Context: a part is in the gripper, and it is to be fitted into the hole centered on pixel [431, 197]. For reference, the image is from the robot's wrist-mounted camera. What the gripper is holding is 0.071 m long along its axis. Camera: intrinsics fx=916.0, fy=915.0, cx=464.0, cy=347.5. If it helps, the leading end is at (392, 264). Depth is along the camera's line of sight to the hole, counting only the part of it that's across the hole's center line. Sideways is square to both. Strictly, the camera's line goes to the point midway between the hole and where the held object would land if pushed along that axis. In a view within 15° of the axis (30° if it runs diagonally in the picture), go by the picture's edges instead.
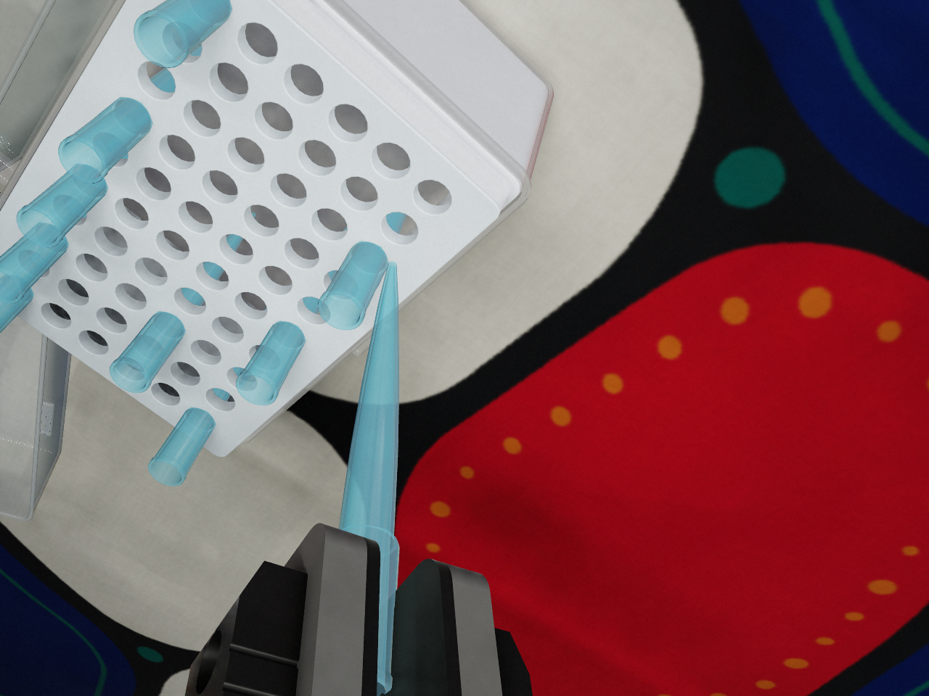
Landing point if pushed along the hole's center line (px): (435, 176)
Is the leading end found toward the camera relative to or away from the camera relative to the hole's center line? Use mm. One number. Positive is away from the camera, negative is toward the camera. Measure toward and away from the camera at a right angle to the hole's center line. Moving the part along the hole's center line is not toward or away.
-4.7
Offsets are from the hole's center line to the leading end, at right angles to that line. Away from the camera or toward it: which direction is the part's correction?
Away from the camera.
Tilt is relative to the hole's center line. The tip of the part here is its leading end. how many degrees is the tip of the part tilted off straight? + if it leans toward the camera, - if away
+4°
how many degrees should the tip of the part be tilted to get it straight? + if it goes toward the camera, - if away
-4°
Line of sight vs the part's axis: 43°
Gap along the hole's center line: 31.0 mm
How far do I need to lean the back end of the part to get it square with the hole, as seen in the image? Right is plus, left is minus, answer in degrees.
-14°
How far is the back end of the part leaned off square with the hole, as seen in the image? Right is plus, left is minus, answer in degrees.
14°
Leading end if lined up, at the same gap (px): (388, 287)
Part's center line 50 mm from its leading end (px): (366, 528)
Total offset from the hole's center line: 4.9 mm
